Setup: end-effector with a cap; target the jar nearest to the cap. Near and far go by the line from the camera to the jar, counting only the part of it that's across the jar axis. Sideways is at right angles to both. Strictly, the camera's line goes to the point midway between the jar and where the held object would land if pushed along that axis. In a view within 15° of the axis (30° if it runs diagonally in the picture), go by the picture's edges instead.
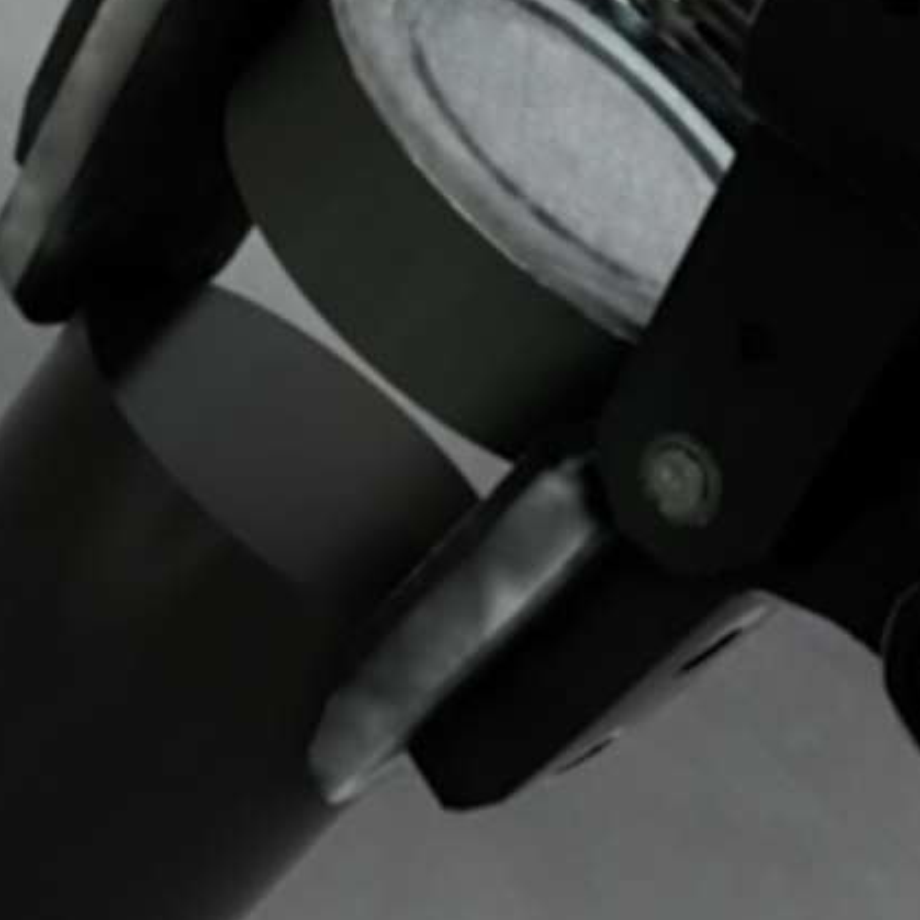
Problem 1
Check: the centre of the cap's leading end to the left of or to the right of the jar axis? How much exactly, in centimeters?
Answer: 0.04 cm left
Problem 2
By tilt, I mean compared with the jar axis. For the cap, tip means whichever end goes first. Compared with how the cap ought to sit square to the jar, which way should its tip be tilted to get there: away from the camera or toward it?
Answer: Toward it
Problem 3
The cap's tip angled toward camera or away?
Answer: away
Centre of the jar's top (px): (313, 448)
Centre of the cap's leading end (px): (462, 260)
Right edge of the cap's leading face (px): (676, 455)
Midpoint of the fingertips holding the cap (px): (222, 508)
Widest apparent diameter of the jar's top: 548 px
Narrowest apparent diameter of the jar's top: 205 px
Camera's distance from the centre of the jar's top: 14.6 cm
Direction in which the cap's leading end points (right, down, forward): [-0.54, 0.62, 0.57]
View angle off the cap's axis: 65°
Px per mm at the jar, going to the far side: 5.0
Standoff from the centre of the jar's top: 1.79 cm
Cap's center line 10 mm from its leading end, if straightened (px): (555, 150)
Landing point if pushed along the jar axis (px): (310, 443)
